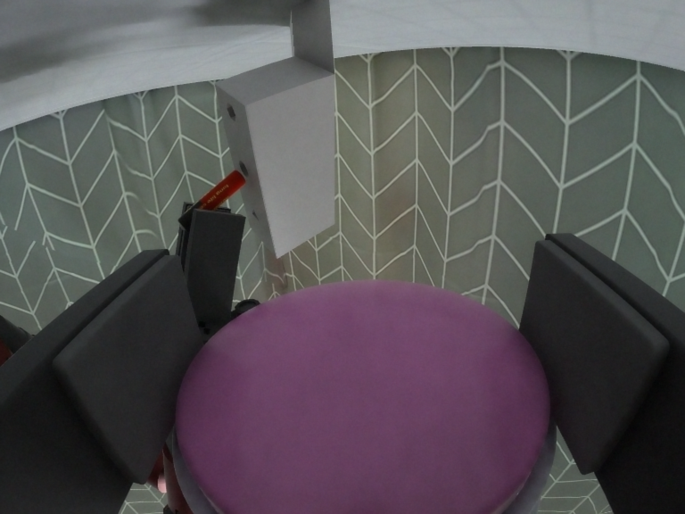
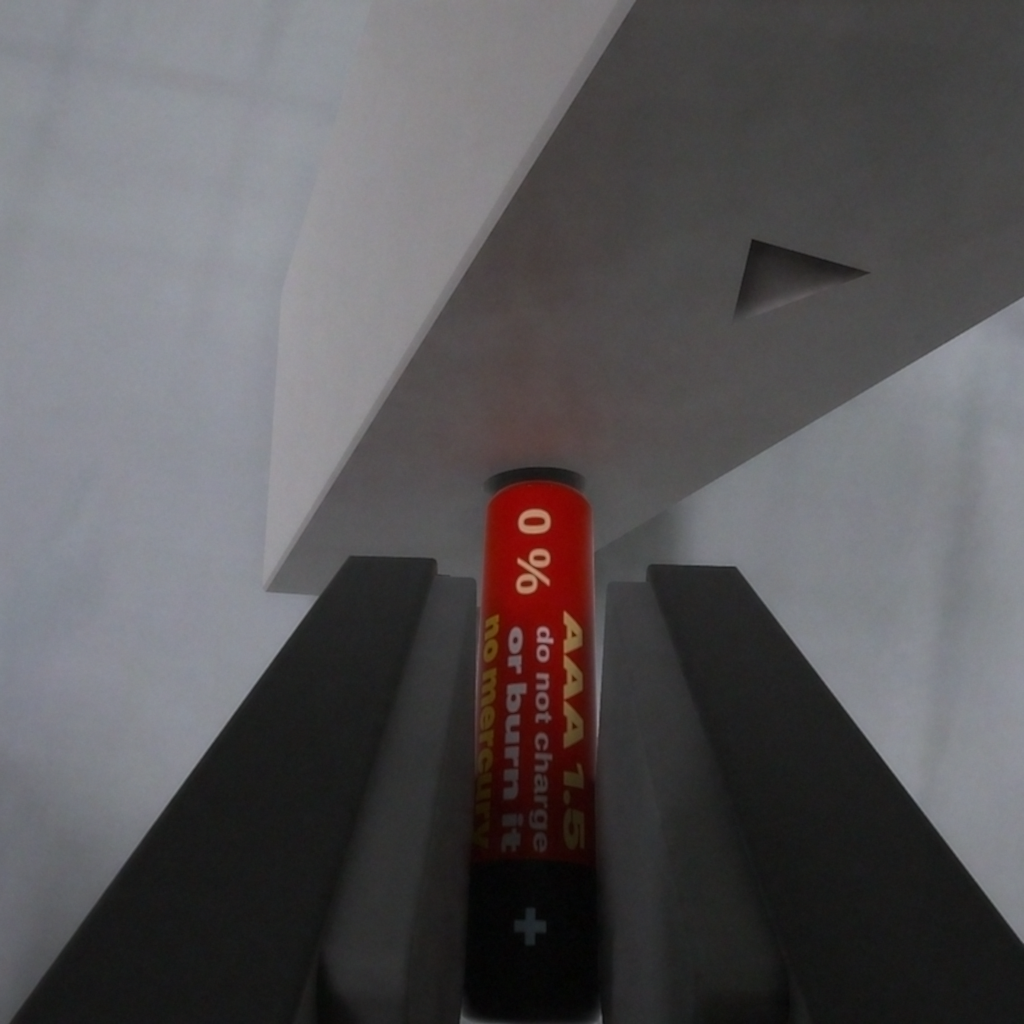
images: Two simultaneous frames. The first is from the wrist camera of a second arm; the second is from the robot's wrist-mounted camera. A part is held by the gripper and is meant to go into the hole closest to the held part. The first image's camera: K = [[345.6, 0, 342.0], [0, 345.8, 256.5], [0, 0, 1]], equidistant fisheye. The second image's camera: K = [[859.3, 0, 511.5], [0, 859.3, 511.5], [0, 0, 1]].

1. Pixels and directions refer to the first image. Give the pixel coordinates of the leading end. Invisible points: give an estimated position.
(240,175)

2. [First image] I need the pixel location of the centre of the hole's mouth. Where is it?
(243,169)

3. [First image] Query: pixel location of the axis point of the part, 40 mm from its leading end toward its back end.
(187,222)

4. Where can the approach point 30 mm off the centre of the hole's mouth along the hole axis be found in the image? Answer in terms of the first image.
(196,193)

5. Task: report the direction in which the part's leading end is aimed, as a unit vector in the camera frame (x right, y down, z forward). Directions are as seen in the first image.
[0.66, -0.68, 0.31]

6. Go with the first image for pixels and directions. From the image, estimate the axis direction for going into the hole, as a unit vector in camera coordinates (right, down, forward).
[0.77, -0.51, 0.38]

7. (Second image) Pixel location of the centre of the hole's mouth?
(534,487)

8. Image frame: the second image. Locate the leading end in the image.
(539,504)

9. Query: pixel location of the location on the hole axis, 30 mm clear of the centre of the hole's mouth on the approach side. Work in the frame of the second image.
(549,798)

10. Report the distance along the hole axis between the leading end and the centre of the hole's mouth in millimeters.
3 mm

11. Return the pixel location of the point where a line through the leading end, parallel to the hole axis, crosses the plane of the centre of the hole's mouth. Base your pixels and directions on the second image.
(538,476)

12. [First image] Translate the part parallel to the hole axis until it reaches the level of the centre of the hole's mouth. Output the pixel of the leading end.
(245,173)

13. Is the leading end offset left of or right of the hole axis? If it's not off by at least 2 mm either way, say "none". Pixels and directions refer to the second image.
none

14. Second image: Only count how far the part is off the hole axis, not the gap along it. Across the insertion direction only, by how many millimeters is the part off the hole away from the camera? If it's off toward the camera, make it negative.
-3 mm

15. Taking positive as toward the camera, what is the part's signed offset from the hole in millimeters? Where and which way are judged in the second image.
+3 mm

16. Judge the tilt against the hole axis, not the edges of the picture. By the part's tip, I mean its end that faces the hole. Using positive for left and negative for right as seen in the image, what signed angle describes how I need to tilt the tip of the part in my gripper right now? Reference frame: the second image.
3°

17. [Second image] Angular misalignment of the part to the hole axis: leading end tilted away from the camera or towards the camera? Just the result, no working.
Away

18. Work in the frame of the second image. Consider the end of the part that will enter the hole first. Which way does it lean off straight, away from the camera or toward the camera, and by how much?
Away from the camera, 12°

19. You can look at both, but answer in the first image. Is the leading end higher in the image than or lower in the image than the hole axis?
Lower

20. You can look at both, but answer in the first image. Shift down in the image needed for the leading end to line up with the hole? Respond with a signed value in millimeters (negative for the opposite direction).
-3
